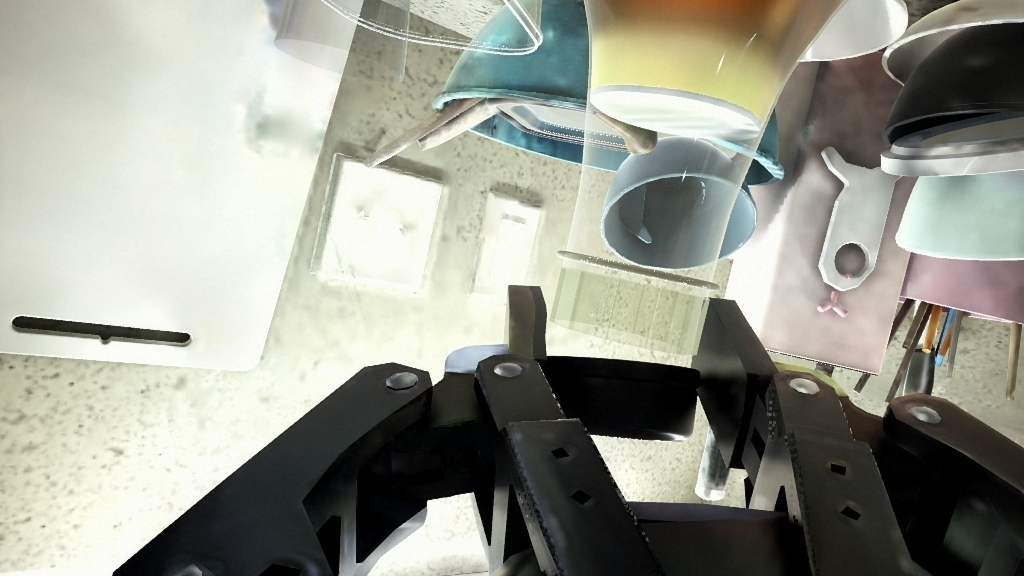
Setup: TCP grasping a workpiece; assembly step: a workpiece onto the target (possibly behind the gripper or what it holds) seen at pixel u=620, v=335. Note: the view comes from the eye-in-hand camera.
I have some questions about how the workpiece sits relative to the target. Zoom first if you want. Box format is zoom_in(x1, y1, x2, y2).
zoom_in(500, 260, 780, 540)
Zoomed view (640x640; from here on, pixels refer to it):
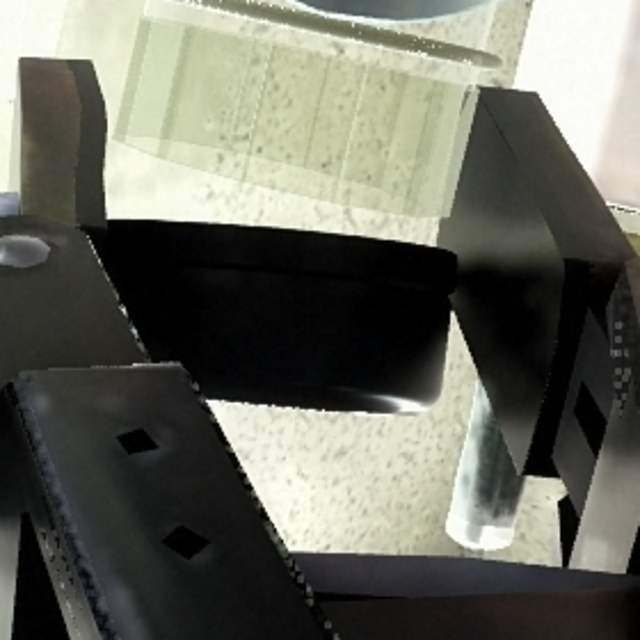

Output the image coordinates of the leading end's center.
(259, 239)

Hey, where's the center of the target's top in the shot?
(274, 173)

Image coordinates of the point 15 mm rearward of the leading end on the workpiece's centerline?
(249, 388)

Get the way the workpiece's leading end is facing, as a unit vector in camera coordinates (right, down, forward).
[0.09, -0.98, 0.16]

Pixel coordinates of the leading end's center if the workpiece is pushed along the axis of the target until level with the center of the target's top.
(274, 173)

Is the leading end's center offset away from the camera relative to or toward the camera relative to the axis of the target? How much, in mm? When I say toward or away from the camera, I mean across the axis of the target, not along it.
Hard to tell from this view: probably between 5 mm toward and 7 mm away. I'd look again from closer, or from another side.

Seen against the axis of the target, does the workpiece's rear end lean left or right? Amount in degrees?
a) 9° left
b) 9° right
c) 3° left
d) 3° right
b

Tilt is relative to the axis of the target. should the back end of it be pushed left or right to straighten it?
left

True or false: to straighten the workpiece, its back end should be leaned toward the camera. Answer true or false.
false
